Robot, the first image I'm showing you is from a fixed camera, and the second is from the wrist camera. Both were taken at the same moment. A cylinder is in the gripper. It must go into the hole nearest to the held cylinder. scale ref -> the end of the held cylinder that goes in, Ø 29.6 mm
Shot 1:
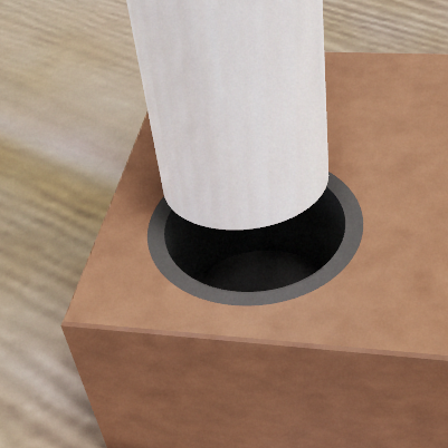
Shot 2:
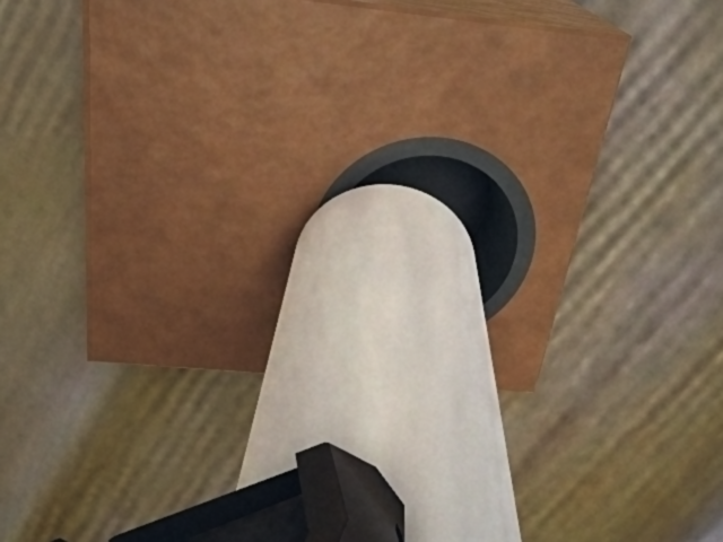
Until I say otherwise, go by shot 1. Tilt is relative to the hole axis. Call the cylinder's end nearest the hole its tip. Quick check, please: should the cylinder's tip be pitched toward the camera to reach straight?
No
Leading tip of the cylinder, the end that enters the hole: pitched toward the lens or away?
Toward the lens
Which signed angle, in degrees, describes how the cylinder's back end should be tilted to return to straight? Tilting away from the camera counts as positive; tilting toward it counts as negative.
-7°
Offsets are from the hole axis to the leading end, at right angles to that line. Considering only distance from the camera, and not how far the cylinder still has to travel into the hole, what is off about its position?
It is too far from the camera
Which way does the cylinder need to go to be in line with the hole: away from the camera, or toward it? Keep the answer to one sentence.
It needs to go toward the camera.
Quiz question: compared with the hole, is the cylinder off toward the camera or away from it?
Away from it
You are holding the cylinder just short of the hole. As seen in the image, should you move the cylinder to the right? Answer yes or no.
Yes
